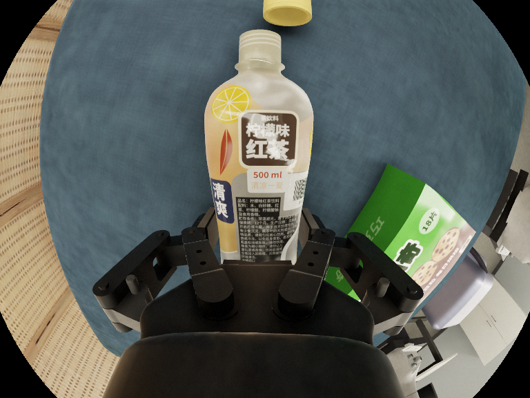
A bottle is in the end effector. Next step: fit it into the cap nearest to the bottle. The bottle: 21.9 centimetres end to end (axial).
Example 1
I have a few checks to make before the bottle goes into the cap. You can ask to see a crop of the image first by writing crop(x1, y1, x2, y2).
crop(180, 0, 380, 200)
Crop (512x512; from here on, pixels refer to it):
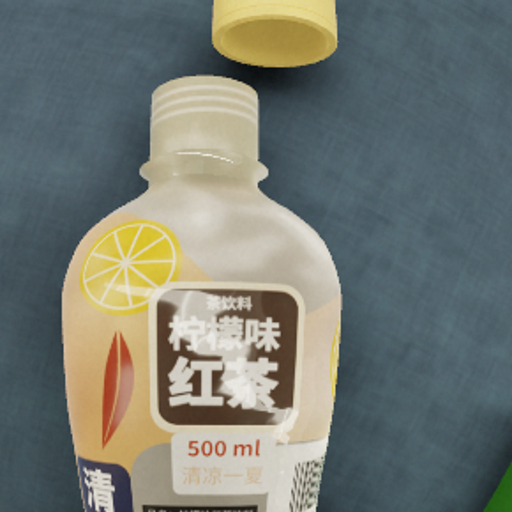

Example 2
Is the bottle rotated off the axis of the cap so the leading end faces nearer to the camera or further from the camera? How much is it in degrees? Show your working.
If it were straight, the bottle would be seen about 67° from end-on
It's seen about 64° from end-on
Its rear end leans 67 - 64 = 3° nearer to the camera, so its leading end points further from the camera
Answer: Further, 3 degrees

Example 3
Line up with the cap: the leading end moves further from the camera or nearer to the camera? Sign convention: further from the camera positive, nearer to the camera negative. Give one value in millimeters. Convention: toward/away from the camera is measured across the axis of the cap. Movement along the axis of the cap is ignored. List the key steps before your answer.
Leading end at (204, 98), cap at (274, 43)
Gap along the axis ≈ 16.8 mm
Pushed straight in, it lands at (205, 44)
Its miss has a component of 1.8 px further from the camera
Scale that way ≈ 1.71 px/mm
Offset = 1.8 / 1.71 = 1.1 mm
Answer: -1.1

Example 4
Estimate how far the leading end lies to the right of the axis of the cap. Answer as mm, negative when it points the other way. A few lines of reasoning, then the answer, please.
Leading end at (204, 98), cap at (274, 43)
Gap along the axis ≈ 16.8 mm
Pushed straight in, it lands at (205, 44)
Its miss has a component of 69.0 px to the left
Scale that way ≈ 4.06 px/mm
Offset = 69.0 / 4.06 = 17.0 mm
Answer: -17.0

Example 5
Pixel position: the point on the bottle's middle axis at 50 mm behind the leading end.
(202, 287)

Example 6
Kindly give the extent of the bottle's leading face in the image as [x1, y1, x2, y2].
[152, 75, 258, 118]

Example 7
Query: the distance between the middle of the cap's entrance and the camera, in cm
14.4 cm

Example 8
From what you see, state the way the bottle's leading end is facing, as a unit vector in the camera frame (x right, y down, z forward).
[0.01, -0.94, -0.34]

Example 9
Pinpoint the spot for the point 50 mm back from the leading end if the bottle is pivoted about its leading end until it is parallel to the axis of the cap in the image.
(202, 287)

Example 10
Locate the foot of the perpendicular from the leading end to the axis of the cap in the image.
(275, 98)
